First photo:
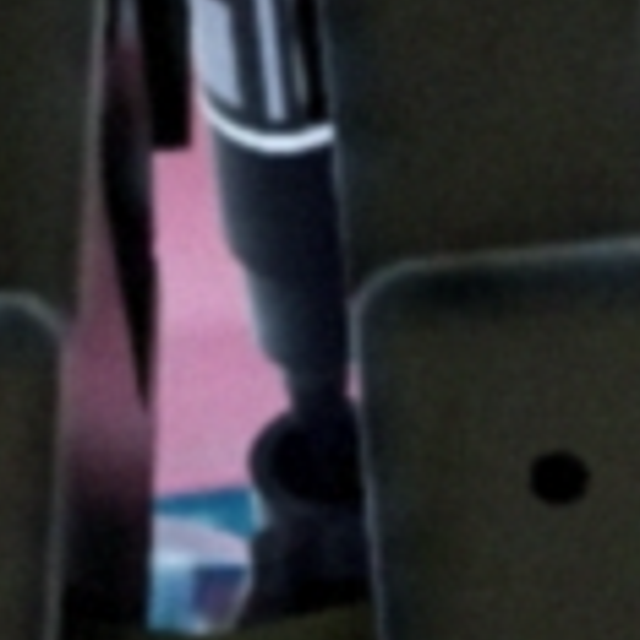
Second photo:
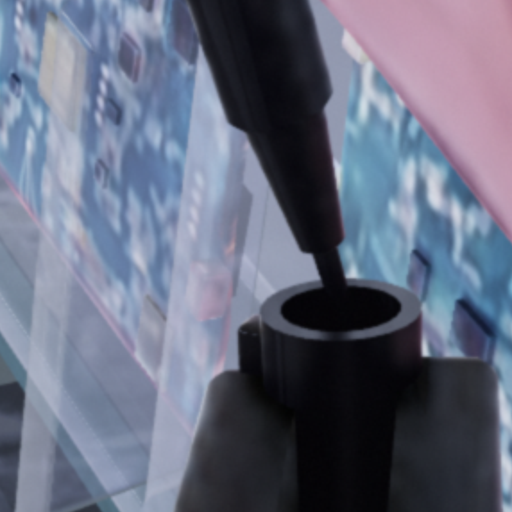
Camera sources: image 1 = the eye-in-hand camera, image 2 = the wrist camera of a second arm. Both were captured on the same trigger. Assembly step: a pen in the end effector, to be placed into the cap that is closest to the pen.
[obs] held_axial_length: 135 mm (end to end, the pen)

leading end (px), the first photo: [324, 452]
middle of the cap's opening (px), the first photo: [333, 458]
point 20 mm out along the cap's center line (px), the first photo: [309, 220]
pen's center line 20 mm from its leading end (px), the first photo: [306, 275]
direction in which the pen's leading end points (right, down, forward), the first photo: [0.06, 0.73, 0.68]
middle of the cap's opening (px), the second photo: [340, 309]
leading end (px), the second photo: [339, 299]
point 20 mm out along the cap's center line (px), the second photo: [332, 26]
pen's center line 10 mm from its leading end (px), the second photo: [300, 169]
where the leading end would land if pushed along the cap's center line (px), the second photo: [340, 306]
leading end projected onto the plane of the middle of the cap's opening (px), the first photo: [325, 458]

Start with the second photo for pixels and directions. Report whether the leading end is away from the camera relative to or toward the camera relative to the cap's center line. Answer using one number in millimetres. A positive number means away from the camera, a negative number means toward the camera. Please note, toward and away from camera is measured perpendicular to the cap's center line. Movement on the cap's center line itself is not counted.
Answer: 0

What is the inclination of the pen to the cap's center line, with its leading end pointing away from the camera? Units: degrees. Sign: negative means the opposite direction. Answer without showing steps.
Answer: 4

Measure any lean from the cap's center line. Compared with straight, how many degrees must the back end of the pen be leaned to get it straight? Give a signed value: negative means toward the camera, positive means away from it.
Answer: +4°

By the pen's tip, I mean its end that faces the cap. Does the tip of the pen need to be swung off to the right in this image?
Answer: No.

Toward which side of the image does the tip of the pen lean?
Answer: Right
